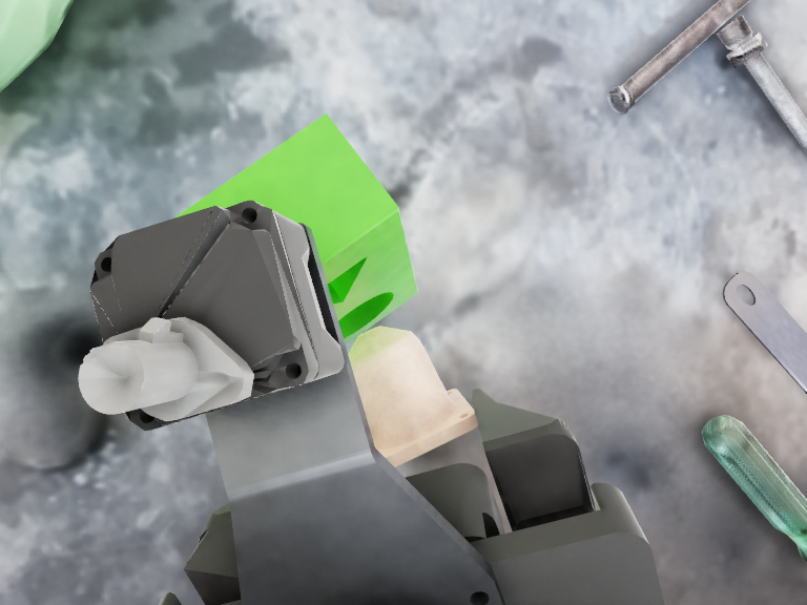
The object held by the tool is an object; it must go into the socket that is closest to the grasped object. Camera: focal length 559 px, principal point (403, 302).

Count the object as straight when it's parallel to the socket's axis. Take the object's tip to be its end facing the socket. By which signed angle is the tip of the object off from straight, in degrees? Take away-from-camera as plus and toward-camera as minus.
-18°
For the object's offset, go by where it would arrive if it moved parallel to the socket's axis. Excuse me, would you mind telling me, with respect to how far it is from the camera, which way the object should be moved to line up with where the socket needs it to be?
Farther from the camera
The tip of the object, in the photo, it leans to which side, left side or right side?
right
